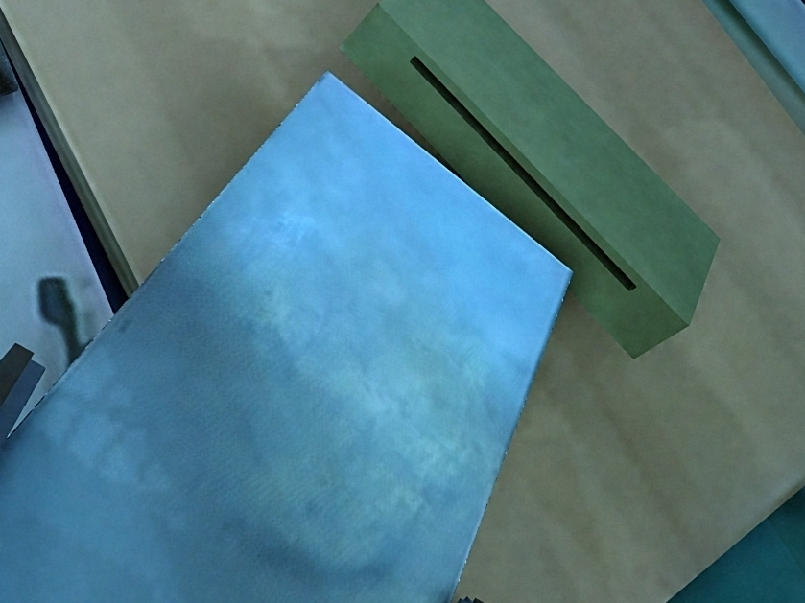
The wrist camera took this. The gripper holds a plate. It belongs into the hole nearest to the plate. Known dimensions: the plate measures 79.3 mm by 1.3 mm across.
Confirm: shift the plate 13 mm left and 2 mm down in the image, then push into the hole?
No. That move goes the wrong way. Swing the plate's back end 3° left and 15° up in the image, pivoting on its leading end. Move the plate 13 mm right and 2 mm down in the image. Then guide it straight in.
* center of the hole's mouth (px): (519, 170)
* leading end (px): (448, 171)
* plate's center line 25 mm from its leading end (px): (413, 232)
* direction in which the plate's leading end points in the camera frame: [0.47, -0.55, 0.69]
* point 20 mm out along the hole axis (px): (494, 197)
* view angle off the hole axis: 26°
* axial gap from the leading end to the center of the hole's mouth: 15 mm
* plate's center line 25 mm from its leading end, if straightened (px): (408, 206)
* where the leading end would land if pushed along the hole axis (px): (470, 153)
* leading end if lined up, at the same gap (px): (500, 190)
